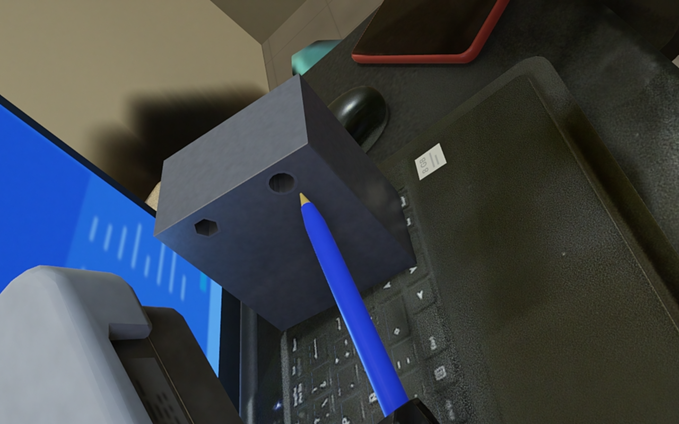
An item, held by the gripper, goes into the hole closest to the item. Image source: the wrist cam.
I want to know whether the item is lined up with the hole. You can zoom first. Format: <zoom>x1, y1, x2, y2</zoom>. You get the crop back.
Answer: <zoom>230, 150, 340, 260</zoom>
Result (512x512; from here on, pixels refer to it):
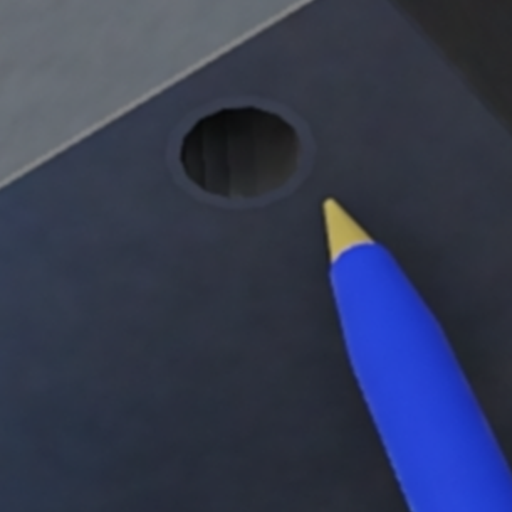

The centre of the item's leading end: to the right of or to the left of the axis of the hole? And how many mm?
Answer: 8 mm right

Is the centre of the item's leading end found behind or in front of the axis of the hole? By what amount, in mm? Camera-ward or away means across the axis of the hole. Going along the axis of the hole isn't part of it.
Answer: 2 mm in front

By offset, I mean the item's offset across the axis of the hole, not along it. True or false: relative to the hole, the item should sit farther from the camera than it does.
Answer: True

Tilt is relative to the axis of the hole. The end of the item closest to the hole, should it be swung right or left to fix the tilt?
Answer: It should be swung right.

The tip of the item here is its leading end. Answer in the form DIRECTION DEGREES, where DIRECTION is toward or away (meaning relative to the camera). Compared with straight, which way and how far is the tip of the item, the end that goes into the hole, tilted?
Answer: away 4
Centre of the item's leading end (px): x=329, y=203
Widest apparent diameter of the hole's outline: 121 px
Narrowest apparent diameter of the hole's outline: 91 px
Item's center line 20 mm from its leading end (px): x=388, y=335
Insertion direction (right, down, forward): [-0.11, -0.68, 0.72]
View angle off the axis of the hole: 41°
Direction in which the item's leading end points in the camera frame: [-0.30, -0.61, 0.73]
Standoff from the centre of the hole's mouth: 10 mm
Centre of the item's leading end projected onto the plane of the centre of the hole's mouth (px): x=322, y=133
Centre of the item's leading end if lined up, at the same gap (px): x=246, y=224
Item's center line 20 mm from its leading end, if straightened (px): x=345, y=352
